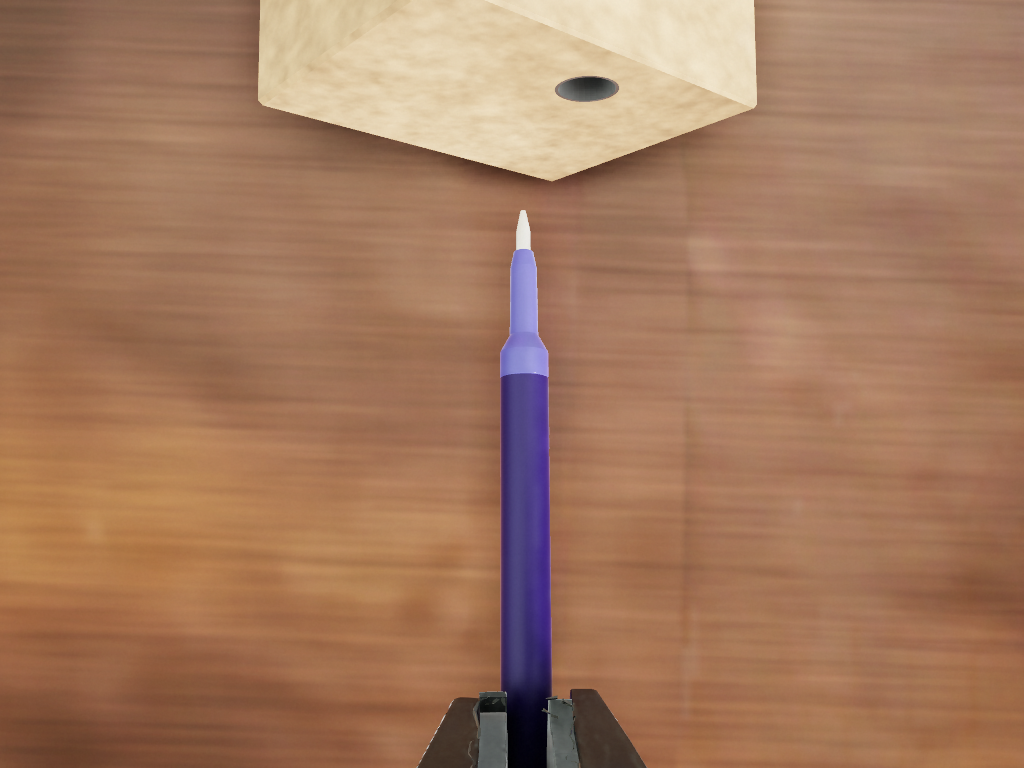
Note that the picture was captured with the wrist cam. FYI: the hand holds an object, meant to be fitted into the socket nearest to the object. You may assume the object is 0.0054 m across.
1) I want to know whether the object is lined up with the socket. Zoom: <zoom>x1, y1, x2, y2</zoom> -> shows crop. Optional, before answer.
<zoom>130, 0, 740, 610</zoom>
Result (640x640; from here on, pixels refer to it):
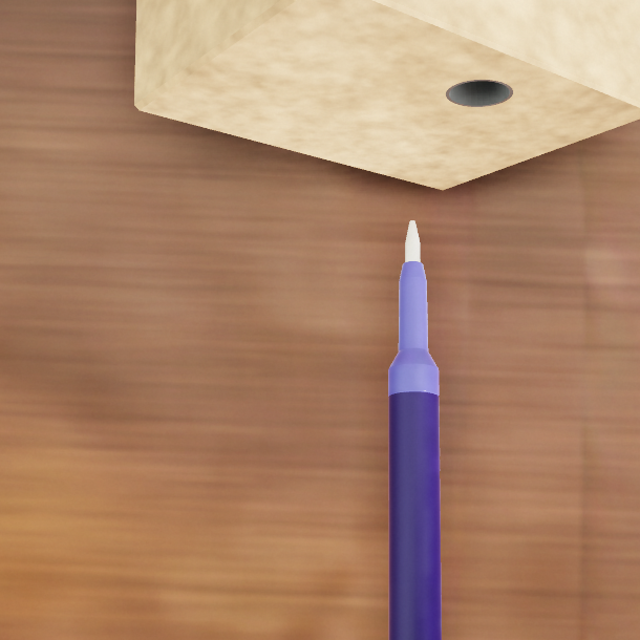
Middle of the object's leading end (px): (412, 221)
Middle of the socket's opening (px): (479, 93)
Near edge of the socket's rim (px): (480, 80)
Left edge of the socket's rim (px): (448, 94)
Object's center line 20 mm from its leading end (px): (413, 397)
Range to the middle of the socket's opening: 12.3 cm
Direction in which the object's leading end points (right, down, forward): [0.00, -0.97, 0.22]
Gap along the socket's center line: 17.1 mm
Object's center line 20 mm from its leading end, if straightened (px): (413, 401)
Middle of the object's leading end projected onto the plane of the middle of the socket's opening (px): (411, 72)
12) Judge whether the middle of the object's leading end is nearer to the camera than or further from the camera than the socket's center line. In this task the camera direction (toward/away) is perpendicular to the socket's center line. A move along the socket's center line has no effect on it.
Nearer
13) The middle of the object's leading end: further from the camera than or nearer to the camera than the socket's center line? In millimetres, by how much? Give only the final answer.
Nearer, 6.2 mm
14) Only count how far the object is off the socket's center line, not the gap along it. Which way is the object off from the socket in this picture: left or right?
left
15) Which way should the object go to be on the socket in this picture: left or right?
right
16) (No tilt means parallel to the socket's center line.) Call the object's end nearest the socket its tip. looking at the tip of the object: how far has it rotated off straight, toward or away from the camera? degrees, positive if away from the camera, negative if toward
+7°
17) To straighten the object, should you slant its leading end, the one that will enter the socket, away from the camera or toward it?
toward
